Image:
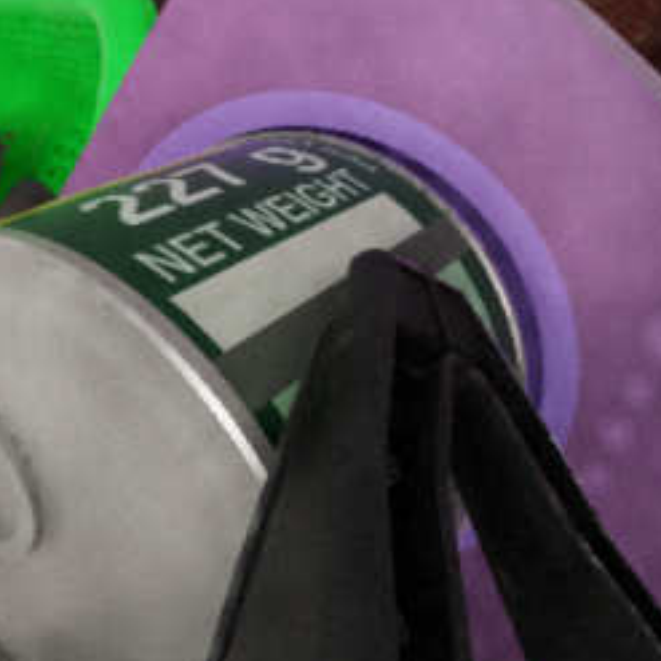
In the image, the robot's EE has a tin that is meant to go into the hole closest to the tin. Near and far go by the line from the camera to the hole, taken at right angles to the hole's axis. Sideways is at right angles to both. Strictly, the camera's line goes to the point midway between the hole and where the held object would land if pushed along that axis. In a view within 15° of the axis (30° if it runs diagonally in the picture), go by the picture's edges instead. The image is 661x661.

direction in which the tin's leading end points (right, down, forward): [0.61, -0.40, 0.68]
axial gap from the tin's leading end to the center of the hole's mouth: 8.7 mm
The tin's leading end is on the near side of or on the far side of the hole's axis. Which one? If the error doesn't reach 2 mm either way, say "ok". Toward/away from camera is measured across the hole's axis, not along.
near side
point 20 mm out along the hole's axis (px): (264, 407)
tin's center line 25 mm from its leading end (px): (216, 425)
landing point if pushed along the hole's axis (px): (327, 338)
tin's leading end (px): (307, 359)
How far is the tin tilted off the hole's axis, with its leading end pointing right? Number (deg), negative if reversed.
6
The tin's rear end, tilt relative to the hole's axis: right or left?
left
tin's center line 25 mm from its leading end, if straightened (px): (234, 435)
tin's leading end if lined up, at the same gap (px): (294, 375)
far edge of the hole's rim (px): (205, 469)
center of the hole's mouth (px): (315, 353)
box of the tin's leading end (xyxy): [132, 130, 529, 555]
